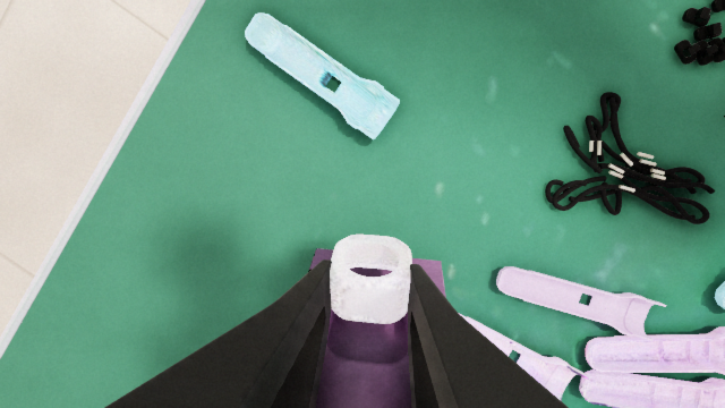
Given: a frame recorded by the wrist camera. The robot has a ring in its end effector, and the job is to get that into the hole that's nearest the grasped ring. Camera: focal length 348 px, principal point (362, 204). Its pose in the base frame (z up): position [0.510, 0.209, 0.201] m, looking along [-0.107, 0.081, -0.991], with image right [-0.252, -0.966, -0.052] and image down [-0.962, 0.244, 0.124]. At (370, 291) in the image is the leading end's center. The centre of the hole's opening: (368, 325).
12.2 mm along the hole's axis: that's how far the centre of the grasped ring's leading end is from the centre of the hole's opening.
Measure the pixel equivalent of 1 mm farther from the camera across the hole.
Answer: 2.3
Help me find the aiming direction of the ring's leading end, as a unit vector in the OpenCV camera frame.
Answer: [-0.02, 0.85, 0.52]
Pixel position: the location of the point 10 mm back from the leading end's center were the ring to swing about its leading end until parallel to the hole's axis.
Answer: (372, 270)
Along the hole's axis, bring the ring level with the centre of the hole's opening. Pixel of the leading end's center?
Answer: (368, 315)
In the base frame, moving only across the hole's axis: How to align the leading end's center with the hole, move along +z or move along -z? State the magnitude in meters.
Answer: 0.0037 m +z
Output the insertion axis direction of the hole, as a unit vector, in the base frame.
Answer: [-0.86, 0.30, -0.42]
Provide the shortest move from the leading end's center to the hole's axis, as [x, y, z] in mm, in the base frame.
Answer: [-1.8, 0.1, 3.7]
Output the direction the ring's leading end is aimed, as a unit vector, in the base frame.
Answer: [-0.87, 0.27, -0.41]
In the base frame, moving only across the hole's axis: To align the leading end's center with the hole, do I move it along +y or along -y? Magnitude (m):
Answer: 0.0001 m +y
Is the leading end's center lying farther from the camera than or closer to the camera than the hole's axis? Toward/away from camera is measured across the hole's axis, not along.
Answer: Farther
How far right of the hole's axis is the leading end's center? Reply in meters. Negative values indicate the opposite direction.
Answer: -0.0006
